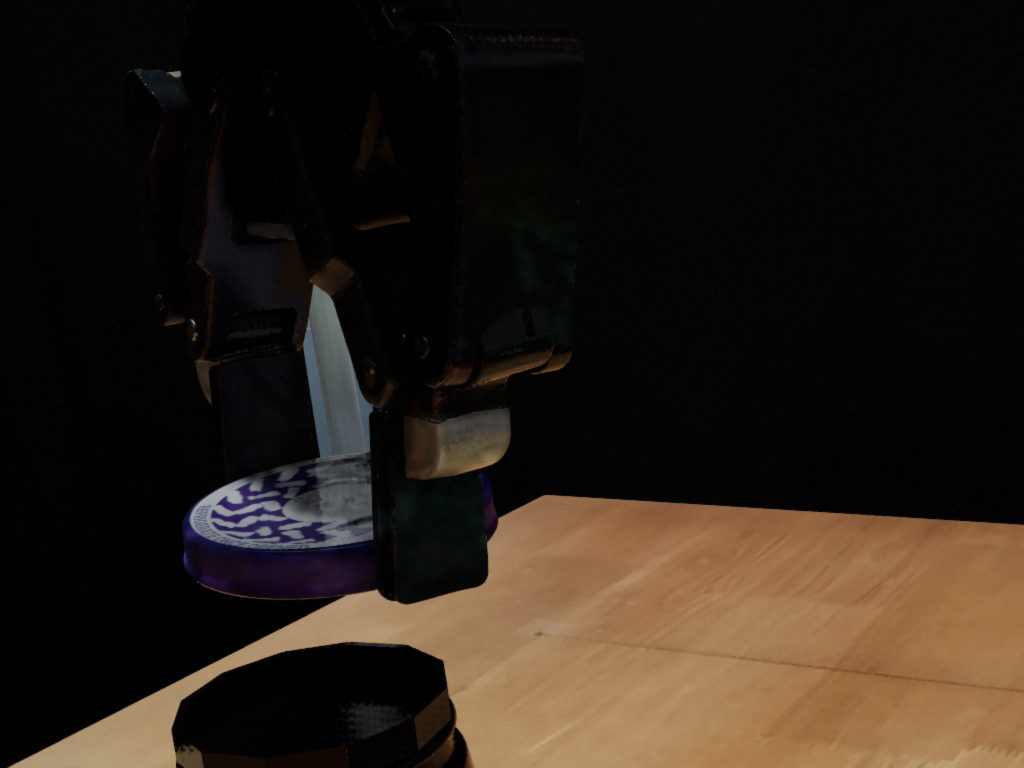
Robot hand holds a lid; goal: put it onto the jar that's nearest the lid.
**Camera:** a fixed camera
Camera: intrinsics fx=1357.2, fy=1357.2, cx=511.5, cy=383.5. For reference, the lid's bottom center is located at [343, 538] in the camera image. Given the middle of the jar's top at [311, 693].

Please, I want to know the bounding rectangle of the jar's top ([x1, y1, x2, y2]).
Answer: [173, 642, 446, 756]
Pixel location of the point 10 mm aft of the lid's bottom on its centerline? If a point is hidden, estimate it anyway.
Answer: [337, 494]
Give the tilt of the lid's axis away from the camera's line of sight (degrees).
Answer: 70.8
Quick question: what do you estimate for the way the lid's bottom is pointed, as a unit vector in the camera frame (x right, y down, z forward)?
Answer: [0.09, 0.97, 0.23]
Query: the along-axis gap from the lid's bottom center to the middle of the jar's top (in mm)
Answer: 34
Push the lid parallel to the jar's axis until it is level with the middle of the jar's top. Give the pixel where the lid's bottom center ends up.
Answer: [364, 685]
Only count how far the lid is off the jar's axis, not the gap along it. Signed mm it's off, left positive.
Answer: -12 mm
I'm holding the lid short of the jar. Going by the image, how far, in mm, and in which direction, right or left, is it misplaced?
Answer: 12 mm, right
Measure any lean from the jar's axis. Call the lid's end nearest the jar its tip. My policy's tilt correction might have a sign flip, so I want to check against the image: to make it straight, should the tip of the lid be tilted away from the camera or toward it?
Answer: The tip should be tilted toward the camera.
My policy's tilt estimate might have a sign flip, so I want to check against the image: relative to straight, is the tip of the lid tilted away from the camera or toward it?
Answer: The tip is tilted away from the camera.
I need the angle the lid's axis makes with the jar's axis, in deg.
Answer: 3.7
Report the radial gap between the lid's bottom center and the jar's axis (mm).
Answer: 12
